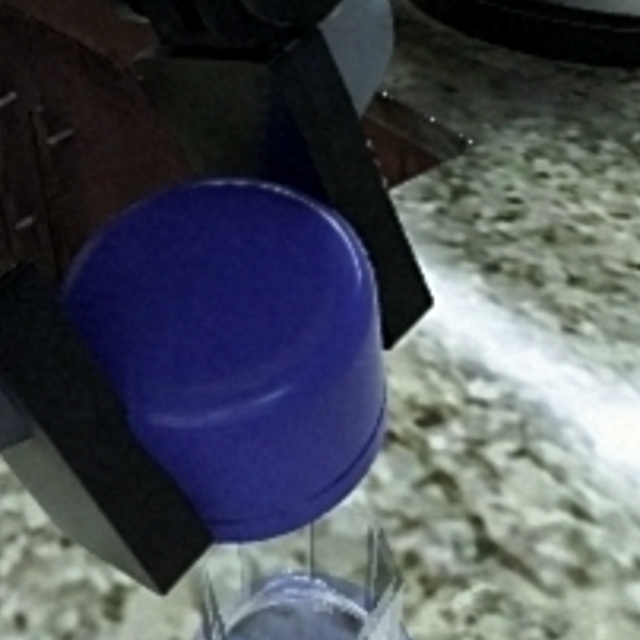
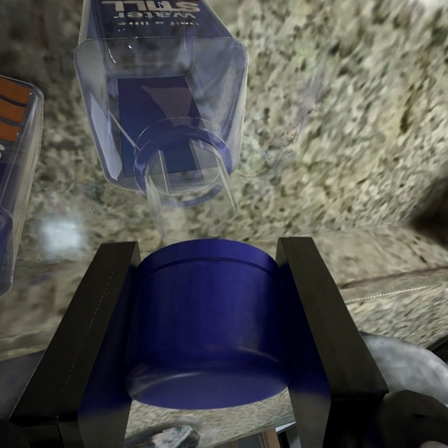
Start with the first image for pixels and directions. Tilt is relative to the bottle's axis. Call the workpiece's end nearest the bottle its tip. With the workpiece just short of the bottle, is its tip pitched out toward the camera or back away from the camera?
Back away from the camera
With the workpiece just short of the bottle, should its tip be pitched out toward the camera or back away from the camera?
Out toward the camera
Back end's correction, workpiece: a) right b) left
a
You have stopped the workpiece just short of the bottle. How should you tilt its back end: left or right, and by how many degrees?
Right, 6.1°
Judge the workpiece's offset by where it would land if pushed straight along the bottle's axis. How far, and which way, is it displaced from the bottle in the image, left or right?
5.8 mm left
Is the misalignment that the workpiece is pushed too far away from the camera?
Yes
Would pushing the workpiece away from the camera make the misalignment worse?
Yes
